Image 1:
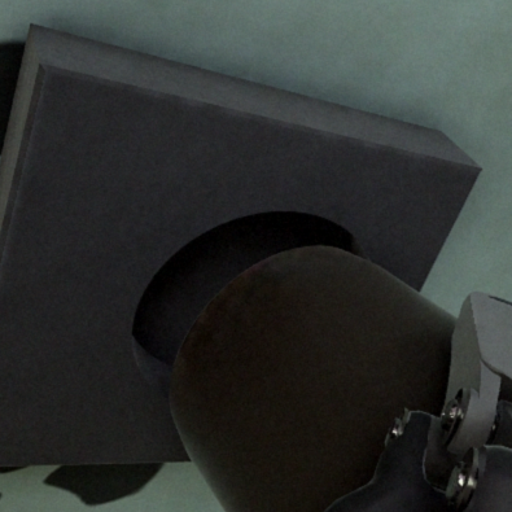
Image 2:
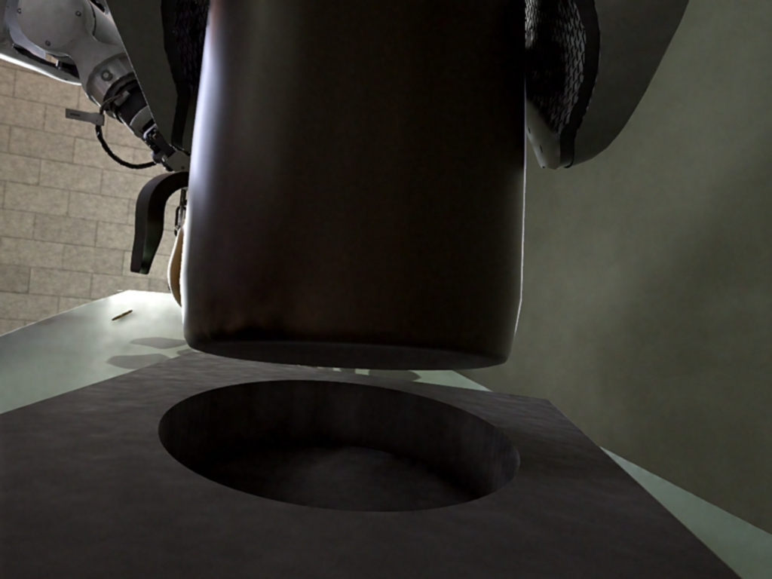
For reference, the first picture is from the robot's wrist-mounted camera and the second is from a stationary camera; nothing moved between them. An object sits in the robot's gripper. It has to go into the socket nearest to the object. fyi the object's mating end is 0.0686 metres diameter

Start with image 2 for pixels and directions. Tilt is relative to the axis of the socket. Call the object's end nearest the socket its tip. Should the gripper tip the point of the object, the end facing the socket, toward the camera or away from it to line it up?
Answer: Away from it
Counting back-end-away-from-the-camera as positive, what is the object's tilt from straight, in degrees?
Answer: 15.3 degrees
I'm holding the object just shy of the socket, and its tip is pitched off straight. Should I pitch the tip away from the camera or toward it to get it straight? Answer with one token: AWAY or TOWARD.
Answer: AWAY
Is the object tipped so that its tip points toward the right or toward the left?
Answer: Its tip points toward the right.
